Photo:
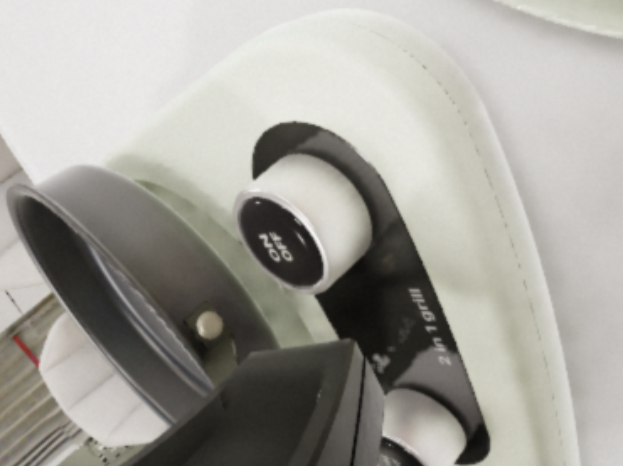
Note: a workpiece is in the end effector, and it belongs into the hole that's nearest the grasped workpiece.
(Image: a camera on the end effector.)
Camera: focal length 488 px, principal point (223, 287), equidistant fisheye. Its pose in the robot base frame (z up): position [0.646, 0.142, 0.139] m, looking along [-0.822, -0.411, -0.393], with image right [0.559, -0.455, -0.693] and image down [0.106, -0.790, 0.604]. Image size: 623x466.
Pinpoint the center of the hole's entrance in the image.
(206, 314)
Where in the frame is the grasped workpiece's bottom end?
(176, 300)
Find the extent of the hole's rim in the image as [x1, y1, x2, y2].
[107, 179, 330, 426]
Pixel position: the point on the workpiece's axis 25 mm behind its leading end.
(135, 336)
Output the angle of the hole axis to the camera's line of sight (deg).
70.5
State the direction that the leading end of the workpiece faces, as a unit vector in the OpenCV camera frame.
[0.69, -0.61, 0.38]
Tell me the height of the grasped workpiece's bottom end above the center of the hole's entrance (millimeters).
14.6
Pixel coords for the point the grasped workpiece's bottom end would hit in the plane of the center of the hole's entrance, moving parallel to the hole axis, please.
(199, 280)
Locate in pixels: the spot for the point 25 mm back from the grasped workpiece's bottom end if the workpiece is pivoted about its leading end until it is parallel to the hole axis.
(134, 335)
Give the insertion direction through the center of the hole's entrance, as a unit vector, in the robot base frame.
[0.00, 0.00, -1.00]
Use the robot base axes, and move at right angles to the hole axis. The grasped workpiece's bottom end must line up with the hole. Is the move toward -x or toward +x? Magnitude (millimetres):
15.1 mm -x
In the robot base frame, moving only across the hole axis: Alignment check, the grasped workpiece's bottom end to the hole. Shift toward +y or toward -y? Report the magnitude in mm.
23.1 mm -y
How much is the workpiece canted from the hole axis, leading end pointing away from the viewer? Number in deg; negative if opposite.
-0.6
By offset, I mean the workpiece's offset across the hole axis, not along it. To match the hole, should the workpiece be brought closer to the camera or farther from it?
Farther
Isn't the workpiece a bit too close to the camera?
Yes
